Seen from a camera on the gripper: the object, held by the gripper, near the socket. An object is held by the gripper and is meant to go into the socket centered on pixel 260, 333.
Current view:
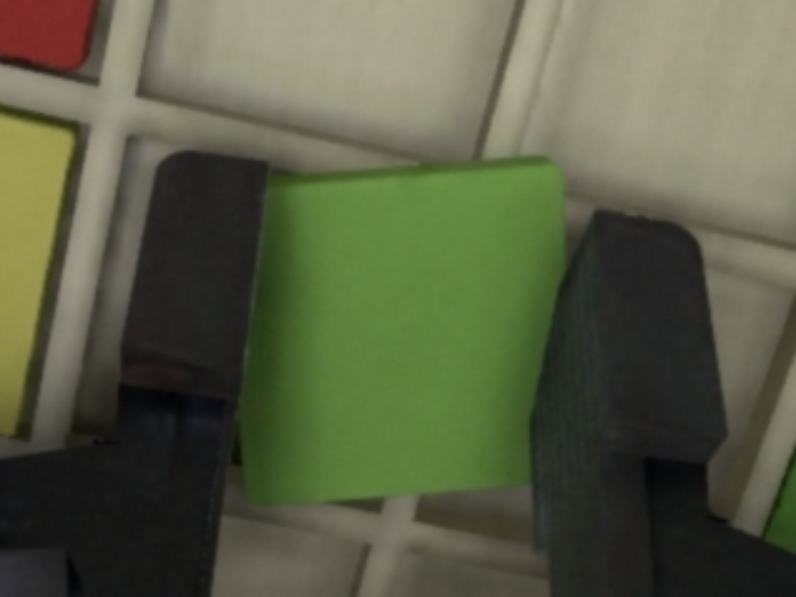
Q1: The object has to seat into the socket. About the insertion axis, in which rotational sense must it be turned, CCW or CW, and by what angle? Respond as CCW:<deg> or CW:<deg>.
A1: CW:18
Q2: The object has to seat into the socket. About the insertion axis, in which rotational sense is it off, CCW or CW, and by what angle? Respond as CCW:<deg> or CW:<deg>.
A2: CCW:18
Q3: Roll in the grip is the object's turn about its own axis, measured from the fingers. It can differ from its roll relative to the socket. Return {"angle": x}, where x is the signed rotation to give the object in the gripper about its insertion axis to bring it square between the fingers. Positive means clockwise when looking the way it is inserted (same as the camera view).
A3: {"angle": 13}
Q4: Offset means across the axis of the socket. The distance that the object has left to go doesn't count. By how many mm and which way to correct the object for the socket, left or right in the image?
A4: 10.7 mm left
